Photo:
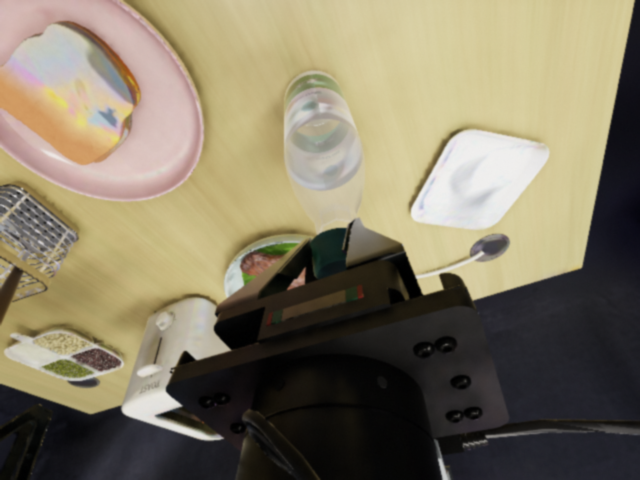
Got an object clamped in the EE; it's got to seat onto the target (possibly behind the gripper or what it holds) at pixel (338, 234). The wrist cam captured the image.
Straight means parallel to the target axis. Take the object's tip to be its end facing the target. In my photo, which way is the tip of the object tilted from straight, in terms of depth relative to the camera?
Toward the camera

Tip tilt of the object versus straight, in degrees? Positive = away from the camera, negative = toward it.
-11°

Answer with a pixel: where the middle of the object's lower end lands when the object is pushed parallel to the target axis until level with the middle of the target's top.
(335, 235)

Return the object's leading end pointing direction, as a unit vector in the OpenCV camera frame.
[-0.10, -0.81, 0.58]

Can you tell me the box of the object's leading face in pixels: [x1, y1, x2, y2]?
[309, 227, 364, 259]

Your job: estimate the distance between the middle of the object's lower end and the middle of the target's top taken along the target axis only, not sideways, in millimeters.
8 mm

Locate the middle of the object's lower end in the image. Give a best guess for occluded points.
(337, 244)

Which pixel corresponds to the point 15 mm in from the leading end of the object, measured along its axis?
(341, 267)

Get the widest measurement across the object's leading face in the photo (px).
56 px

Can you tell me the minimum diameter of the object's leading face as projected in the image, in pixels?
31 px
